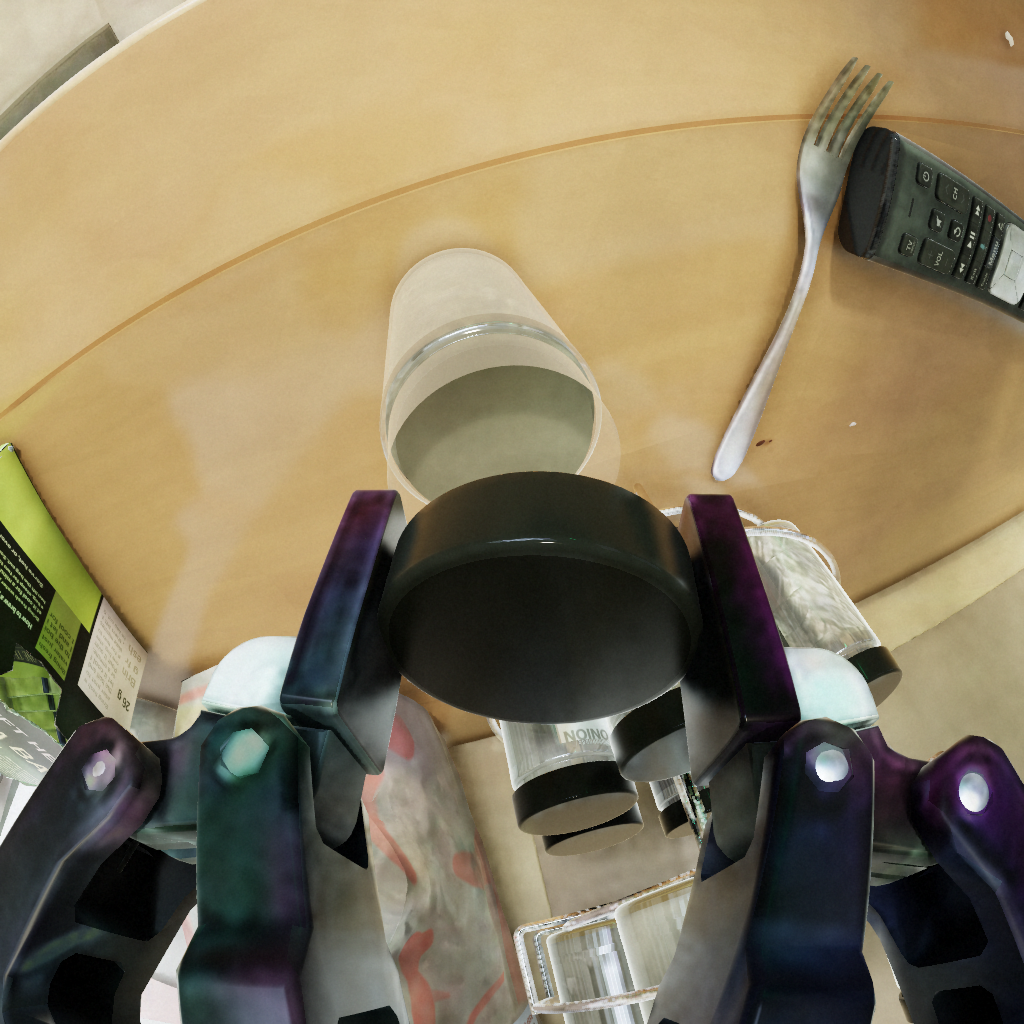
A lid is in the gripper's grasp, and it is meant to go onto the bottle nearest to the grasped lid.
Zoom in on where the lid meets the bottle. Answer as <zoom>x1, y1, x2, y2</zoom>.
<zoom>200, 310, 770, 880</zoom>
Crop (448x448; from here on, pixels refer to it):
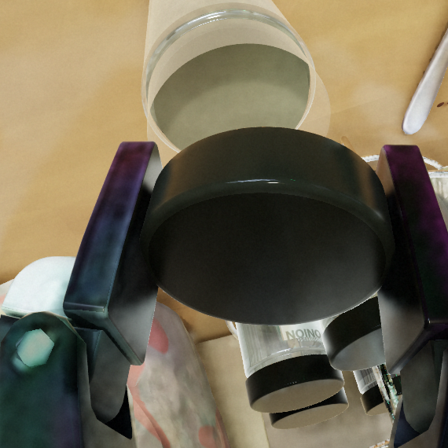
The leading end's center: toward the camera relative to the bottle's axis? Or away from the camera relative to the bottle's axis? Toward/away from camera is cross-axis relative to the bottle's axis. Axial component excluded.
Away
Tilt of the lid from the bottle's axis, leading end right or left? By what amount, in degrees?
14.3° right
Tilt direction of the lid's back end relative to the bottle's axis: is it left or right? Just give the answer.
Left
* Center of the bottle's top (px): [233, 101]
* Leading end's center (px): [268, 219]
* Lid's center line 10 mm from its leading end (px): [266, 262]
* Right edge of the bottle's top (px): [308, 79]
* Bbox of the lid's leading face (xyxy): [152, 125, 385, 280]
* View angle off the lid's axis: 50.5°
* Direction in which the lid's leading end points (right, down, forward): [0.07, -0.67, 0.74]
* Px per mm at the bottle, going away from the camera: 3.6
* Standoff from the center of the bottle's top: 30.1 mm
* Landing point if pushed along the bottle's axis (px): [242, 129]
